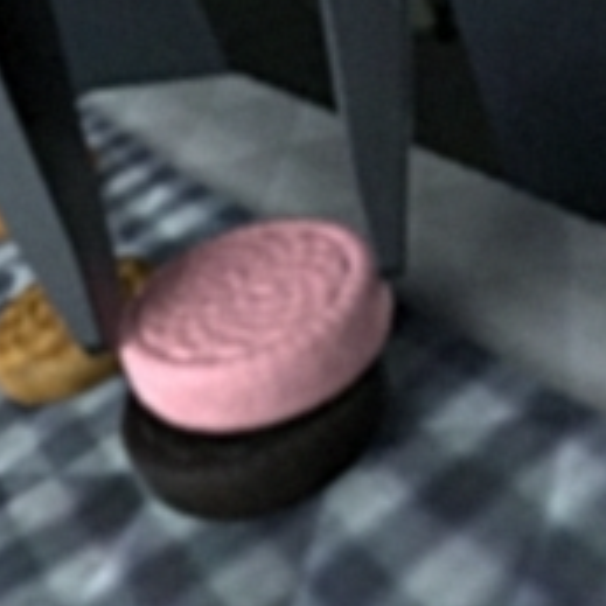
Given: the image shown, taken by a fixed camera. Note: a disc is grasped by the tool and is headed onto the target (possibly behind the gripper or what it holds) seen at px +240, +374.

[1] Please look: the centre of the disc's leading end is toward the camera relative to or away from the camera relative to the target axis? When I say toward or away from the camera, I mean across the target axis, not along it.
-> Away

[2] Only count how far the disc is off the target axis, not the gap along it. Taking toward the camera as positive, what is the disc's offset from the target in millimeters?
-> -1.7 mm

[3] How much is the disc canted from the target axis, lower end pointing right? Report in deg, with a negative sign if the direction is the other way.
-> -4

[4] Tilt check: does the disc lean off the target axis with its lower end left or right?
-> Left
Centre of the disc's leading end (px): [263, 342]
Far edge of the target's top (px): [211, 310]
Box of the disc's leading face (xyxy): [139, 267, 392, 432]
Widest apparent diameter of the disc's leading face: 264 px
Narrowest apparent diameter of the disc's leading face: 145 px
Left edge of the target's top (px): [115, 432]
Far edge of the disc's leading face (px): [233, 284]
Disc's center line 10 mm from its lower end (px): [242, 287]
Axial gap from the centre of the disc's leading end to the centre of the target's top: 2.2 mm
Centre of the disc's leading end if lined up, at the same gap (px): [234, 363]
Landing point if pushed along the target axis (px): [268, 353]
